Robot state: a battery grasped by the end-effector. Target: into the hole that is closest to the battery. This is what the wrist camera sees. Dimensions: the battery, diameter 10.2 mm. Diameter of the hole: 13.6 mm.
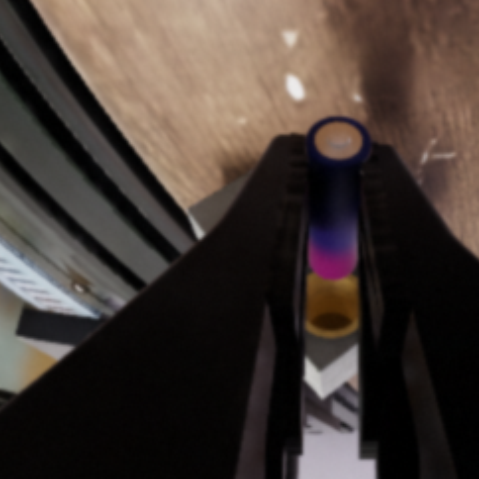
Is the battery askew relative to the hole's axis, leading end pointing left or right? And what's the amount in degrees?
left, 1°
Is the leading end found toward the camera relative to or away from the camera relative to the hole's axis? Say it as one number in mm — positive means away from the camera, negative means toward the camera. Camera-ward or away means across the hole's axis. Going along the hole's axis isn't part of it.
6.3
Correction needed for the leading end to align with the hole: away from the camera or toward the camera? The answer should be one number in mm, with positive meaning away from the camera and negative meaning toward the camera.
-6.3
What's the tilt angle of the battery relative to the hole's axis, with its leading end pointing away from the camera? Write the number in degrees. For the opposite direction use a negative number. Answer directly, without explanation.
-1
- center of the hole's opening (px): (330, 302)
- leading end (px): (332, 260)
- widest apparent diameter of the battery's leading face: 49 px
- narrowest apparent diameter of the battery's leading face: 42 px
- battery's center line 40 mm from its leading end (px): (337, 153)
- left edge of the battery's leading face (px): (308, 259)
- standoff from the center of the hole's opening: 9.7 mm
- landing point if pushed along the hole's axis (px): (332, 277)
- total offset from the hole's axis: 6.4 mm
